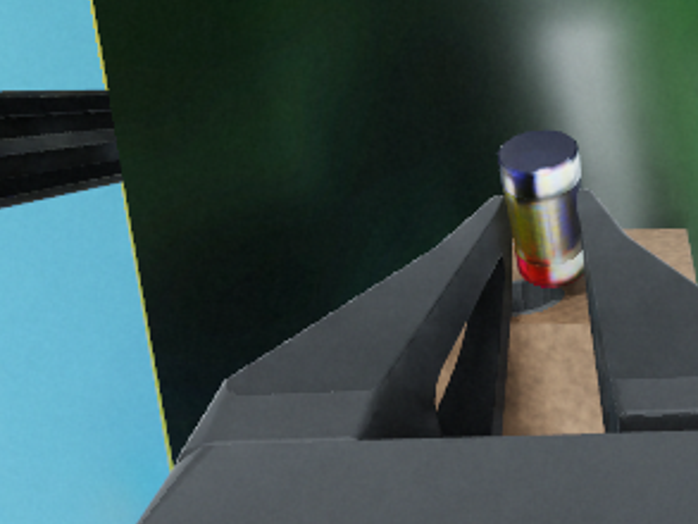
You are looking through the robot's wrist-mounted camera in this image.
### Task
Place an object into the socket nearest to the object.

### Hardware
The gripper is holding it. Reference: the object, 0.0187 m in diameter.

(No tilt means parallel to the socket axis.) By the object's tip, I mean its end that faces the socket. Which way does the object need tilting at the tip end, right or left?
Left

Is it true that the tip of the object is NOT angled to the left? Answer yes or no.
yes

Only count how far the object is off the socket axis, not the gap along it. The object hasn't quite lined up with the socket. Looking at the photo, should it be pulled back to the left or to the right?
It should be pulled back to the left.

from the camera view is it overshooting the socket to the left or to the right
to the right

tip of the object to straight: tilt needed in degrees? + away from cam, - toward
-25°

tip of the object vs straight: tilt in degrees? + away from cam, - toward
+25°
